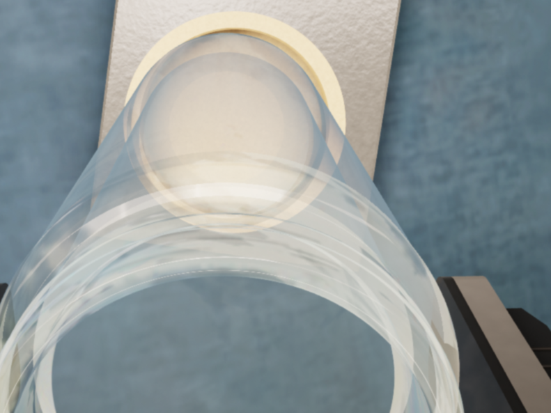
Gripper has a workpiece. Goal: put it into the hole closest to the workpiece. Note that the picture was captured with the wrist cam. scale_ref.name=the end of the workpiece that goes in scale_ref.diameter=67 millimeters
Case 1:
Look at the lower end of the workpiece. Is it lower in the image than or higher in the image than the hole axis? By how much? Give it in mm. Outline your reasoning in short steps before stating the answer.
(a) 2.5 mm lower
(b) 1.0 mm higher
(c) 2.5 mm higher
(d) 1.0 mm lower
Leading end at [226, 127], hole at [234, 123]
Gap along the axis ≈ 6.6 mm
Pushed straight in, it lands at [226, 126]
Its miss has a component of 2.8 px toward the bottom of the picture
Scale that way ≈ 2.8 px/mm
Offset = 2.8 / 2.8 = 1.0 mm
Final answer: d

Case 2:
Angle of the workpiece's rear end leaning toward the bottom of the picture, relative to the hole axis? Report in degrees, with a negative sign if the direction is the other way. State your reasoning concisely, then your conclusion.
Leading end at [226, 127]
50 mm back along its center line: [227, 166]
If it were straight, that would be at [223, 141]
The difference has a component of 25.8 px toward the bottom of the picture
At about 3.47 px/mm, that's 25.8 / 3.47 = 7.4 mm
Its rear end leans asin(7.4 / 50) = 9° that way, so its leading end points toward the top of the picture
Final answer: 9

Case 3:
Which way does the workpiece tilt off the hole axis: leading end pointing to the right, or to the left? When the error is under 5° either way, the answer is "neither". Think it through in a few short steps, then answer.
Leading end at [226, 127]
50 mm back along its center line: [227, 166]
If it were straight, that would be at [223, 141]
The difference has a component of 3.3 px to the right
At about 3.49 px/mm, that's 3.3 / 3.49 = 0.9 mm
Its rear end leans asin(0.9 / 50) = 1° that way, so its leading end points to the left
Final answer: neither
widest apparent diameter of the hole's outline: 190 px
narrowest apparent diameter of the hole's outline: 188 px
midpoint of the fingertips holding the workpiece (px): [223, 332]
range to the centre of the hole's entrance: 28.4 cm
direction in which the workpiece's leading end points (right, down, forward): [-0.01, -0.24, 0.97]
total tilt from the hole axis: 9°
